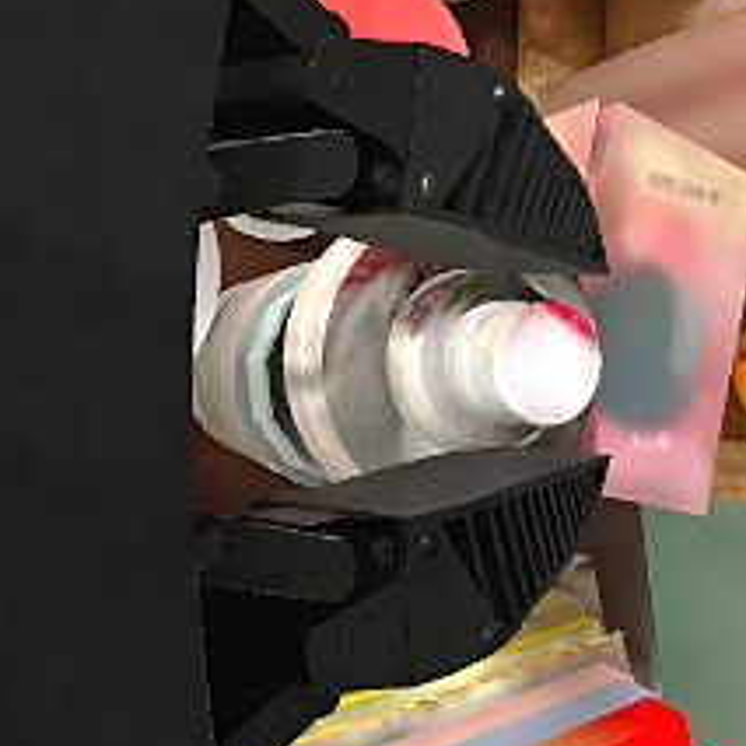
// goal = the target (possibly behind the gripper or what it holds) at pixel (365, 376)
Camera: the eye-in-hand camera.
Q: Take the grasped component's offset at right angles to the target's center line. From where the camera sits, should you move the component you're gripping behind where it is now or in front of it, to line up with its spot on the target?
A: Behind
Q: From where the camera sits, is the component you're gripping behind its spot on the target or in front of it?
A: In front
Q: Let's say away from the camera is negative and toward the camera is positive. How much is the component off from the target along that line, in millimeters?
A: +2 mm
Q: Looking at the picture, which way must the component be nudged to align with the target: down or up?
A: Down
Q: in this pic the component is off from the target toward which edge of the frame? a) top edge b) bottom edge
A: a
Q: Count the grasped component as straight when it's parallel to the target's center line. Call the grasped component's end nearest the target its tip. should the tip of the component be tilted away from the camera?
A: yes
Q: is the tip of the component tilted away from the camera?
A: no
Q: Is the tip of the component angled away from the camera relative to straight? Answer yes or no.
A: no
